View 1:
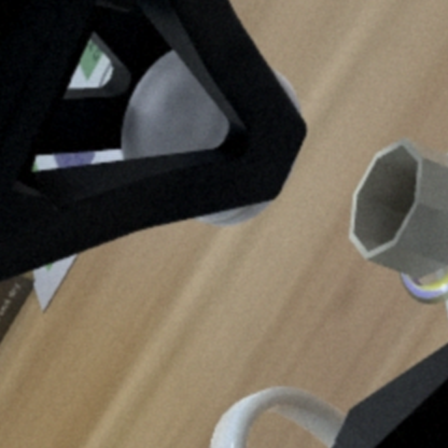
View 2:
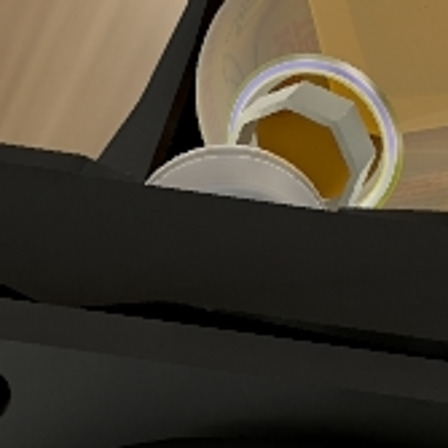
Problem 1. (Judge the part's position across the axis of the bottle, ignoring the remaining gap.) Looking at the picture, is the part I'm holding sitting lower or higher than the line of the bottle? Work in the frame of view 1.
lower
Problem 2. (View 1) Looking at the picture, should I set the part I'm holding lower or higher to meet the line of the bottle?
higher
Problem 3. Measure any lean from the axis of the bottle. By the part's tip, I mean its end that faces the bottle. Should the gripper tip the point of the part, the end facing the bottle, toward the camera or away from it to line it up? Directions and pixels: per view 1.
Toward the camera
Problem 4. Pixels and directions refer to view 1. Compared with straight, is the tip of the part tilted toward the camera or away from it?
The tip is tilted 18° away from the camera.
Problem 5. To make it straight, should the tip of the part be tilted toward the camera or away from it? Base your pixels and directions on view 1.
The tip should be tilted 18° toward the camera.
